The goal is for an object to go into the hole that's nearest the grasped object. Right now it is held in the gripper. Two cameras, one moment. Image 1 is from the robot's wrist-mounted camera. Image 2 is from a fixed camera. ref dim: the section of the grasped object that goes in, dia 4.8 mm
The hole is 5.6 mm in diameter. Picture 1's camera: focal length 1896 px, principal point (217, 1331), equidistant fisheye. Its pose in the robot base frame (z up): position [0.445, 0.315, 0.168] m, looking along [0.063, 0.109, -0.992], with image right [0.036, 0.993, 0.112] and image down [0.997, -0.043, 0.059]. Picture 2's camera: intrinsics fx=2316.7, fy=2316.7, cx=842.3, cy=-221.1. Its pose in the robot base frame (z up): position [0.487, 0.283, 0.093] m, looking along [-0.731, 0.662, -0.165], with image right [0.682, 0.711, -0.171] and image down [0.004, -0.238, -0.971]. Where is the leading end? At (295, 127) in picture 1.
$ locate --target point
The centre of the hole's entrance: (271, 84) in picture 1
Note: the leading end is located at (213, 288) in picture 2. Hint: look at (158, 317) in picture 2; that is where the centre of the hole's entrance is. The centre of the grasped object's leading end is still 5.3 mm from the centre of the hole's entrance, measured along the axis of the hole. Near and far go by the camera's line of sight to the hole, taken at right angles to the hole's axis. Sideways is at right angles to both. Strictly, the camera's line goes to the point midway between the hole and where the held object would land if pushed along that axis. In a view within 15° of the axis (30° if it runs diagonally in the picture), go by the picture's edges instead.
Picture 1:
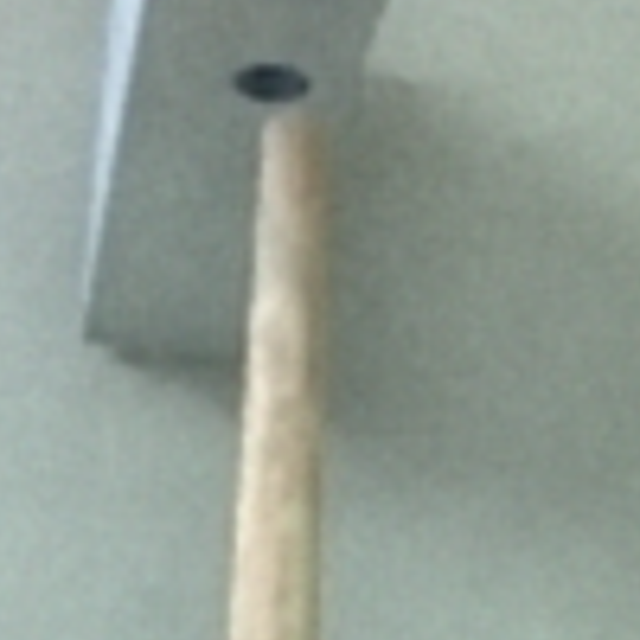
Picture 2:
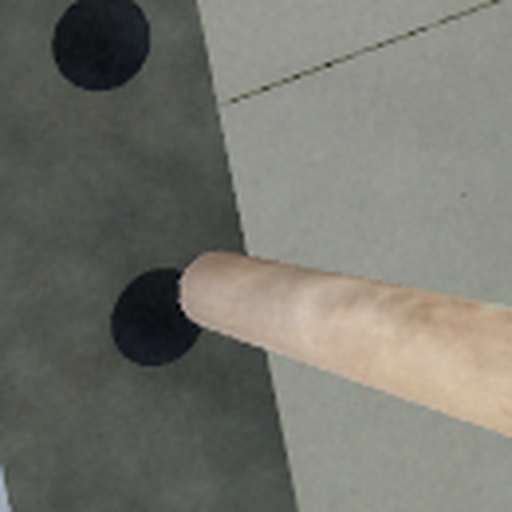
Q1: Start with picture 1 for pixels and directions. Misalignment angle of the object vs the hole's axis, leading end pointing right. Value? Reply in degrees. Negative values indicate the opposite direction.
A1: -1
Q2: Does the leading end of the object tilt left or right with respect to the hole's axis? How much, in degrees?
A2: Left, 1°
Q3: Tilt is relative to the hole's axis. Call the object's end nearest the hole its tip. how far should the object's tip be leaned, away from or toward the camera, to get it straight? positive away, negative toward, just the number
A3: -6°
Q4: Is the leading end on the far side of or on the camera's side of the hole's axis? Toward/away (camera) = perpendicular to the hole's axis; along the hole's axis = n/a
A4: Camera's side
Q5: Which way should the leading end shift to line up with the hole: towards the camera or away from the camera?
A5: Away
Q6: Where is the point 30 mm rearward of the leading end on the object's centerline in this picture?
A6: (282, 480)
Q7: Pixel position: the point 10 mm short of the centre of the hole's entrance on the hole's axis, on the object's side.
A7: (264, 194)
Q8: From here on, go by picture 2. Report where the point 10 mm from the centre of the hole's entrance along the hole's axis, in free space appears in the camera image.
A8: (229, 356)
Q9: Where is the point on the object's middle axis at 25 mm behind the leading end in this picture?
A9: (411, 341)
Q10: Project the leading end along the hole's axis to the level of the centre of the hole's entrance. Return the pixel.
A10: (176, 270)
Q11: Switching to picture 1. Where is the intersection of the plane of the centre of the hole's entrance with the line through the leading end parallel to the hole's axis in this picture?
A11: (298, 70)
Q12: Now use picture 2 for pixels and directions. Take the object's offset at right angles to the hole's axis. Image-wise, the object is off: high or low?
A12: High
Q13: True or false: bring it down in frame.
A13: True
